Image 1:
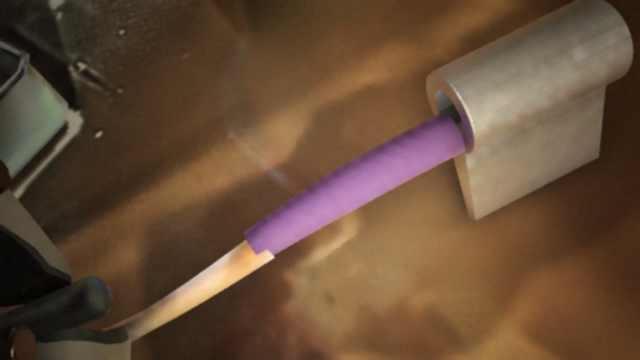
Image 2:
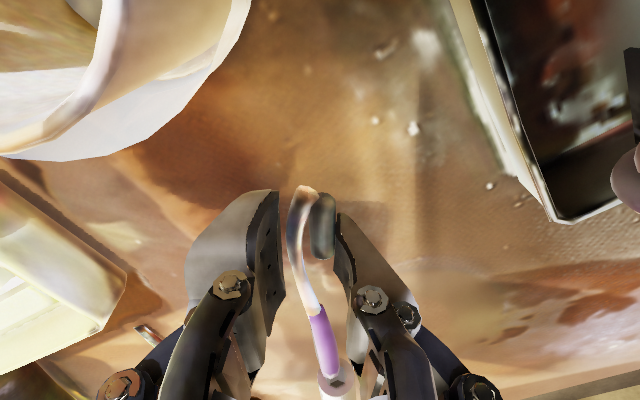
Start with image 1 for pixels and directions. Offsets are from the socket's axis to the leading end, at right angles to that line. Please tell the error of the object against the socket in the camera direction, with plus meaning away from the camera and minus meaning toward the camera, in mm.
+2.2 mm
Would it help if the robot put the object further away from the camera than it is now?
No
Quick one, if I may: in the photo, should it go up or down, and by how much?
Up, 5.0 mm
